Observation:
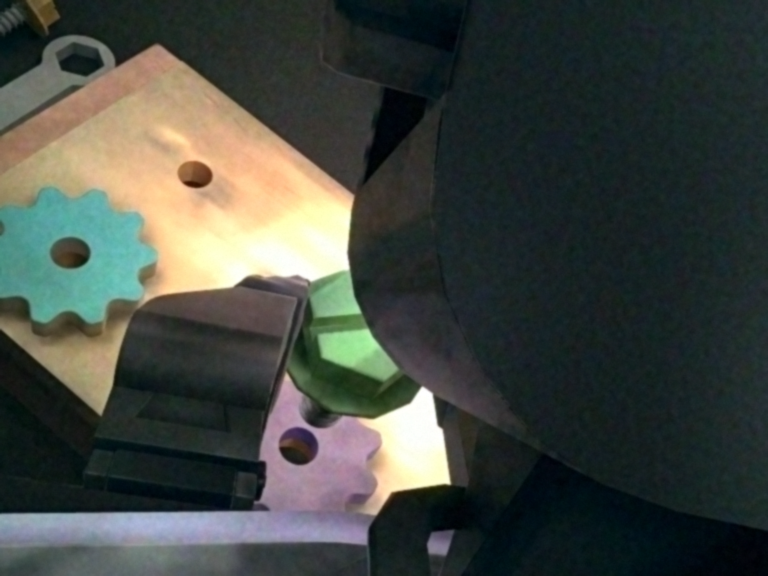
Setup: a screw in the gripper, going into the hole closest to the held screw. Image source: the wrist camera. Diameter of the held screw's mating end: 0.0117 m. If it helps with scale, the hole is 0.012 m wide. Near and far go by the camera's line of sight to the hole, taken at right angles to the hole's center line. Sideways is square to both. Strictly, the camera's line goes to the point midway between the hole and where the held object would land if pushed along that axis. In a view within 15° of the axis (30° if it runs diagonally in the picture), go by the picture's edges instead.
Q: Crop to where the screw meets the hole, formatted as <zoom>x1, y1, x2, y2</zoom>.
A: <zoom>200, 320, 430, 550</zoom>
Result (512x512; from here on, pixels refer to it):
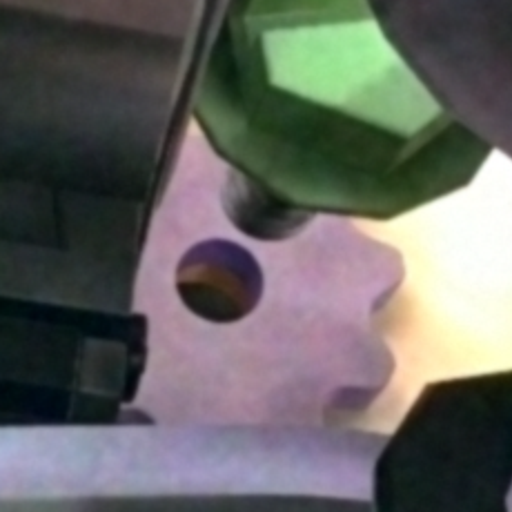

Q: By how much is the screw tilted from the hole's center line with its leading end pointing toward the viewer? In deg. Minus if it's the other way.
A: -6

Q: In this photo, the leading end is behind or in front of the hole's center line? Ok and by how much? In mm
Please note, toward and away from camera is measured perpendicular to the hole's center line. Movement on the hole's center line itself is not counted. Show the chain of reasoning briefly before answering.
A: Leading end at (263, 197), hole at (219, 280)
Gap along the axis ≈ 34.8 mm
Pushed straight in, it lands at (206, 306)
Its miss has a component of 29.3 px toward the viewer
Scale that way ≈ 6.91 px/mm
Offset = 29.3 / 6.91 = 4.2 mm
So: 4.2 mm in front

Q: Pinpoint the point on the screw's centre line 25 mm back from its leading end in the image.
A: (304, 123)

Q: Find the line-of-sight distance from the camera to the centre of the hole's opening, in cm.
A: 27.4 cm

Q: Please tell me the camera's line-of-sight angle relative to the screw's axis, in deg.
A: 21

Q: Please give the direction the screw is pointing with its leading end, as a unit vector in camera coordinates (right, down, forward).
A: [-0.24, 0.44, 0.86]

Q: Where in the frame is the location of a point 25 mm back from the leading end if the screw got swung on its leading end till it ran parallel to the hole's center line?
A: (312, 102)
